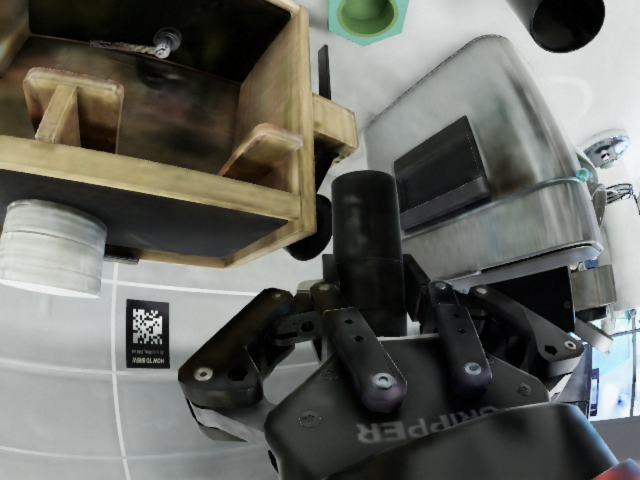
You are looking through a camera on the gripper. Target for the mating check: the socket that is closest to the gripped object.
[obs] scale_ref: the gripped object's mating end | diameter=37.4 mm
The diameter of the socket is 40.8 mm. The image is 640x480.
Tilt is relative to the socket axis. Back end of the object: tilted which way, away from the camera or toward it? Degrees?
Away from the camera, 2.3°

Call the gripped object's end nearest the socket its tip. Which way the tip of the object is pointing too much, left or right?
It points too much to the right.

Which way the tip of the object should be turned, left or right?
It should be turned to the left.

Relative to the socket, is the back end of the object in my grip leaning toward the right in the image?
No

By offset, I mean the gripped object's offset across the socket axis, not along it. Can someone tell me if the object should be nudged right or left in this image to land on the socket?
It should be nudged right.

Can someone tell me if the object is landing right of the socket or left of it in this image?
It's landing left of it.

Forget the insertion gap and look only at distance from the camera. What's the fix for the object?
Move it toward the camera.

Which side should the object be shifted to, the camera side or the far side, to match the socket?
The camera side, 22.4 mm.

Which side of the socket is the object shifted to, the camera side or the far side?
The far side, 22.4 mm.
